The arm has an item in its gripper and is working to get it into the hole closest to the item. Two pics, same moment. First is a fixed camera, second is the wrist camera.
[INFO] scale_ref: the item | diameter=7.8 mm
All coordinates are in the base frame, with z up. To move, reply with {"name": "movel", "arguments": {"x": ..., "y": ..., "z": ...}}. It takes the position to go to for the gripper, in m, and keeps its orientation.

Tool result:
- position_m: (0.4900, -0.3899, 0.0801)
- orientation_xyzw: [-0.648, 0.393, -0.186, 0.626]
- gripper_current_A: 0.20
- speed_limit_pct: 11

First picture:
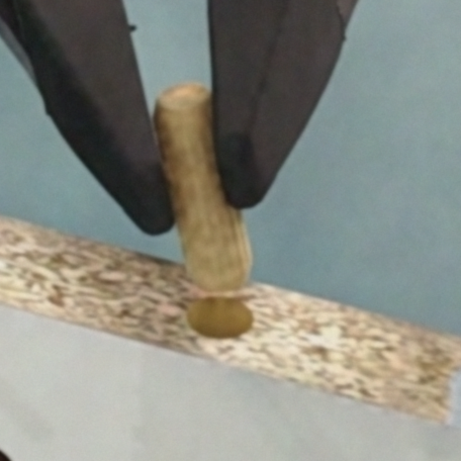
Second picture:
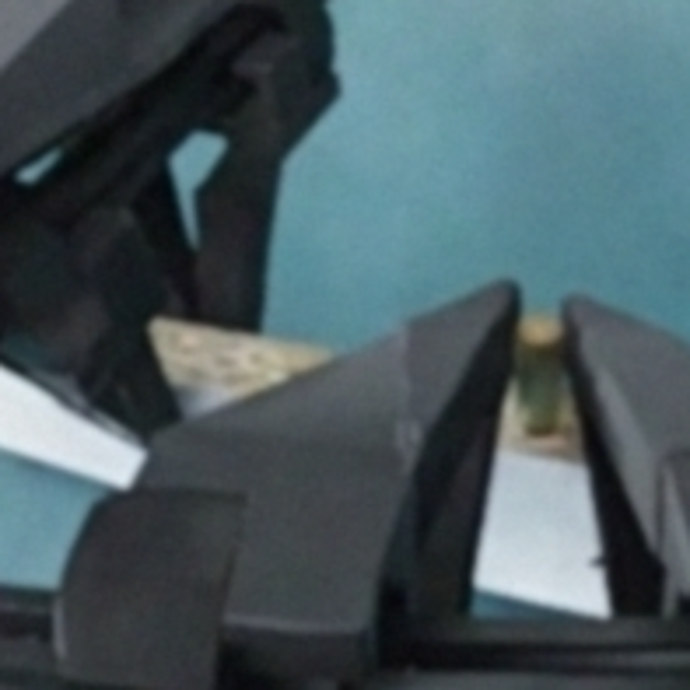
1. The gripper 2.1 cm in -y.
{"name": "movel", "arguments": {"x": 0.4900, "y": -0.4109, "z": 0.0801}}
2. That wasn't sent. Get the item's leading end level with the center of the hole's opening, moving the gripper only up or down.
{"name": "movel", "arguments": {"x": 0.4900, "y": -0.3899, "z": 0.0759}}
